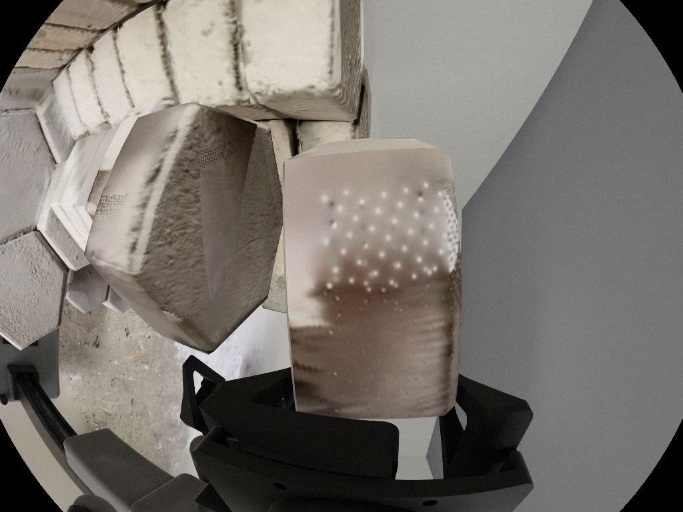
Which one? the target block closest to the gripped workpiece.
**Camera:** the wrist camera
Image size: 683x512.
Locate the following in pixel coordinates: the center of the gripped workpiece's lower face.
(330, 279)
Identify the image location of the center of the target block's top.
(238, 227)
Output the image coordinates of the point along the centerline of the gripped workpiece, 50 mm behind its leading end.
(395, 276)
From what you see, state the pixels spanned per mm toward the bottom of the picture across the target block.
1.1
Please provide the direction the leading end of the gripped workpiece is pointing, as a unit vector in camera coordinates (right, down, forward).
[-0.99, 0.05, 0.16]
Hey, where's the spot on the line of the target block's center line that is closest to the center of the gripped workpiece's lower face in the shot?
(335, 238)
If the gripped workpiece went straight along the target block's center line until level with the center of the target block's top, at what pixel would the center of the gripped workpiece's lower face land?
(234, 263)
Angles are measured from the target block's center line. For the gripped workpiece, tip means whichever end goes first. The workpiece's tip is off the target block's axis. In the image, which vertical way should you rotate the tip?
Up
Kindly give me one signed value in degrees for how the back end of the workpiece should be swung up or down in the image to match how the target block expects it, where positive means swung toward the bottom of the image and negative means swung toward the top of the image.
+10°
